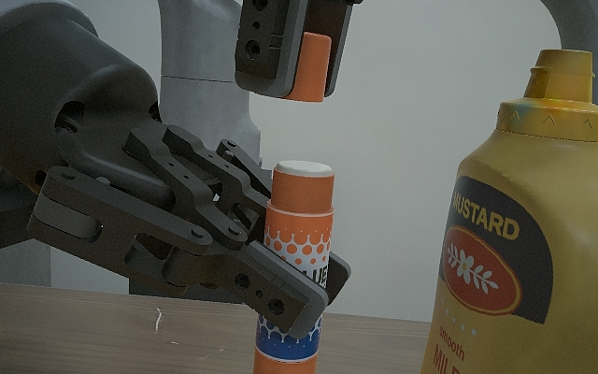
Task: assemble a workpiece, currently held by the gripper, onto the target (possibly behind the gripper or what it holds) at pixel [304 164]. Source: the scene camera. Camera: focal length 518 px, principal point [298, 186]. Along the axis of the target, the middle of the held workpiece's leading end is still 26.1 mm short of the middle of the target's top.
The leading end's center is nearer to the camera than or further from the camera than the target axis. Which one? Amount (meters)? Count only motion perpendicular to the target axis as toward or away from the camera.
Hard to tell from this view: probably between 0.0070 m nearer and 0.0030 m further. A closer look or another angle would help.

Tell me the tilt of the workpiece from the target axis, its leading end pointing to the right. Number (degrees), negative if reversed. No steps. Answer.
-2

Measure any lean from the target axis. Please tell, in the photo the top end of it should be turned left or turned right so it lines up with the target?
left
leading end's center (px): [288, 97]
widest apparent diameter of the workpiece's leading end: 70 px
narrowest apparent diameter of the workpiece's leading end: 5 px
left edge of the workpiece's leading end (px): [253, 92]
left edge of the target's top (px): [276, 162]
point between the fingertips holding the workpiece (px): [289, 75]
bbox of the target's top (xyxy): [276, 159, 332, 170]
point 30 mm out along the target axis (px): [311, 89]
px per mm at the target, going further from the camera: 0.4
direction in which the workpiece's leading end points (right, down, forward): [-0.13, 0.96, 0.24]
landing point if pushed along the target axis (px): [283, 162]
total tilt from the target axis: 3°
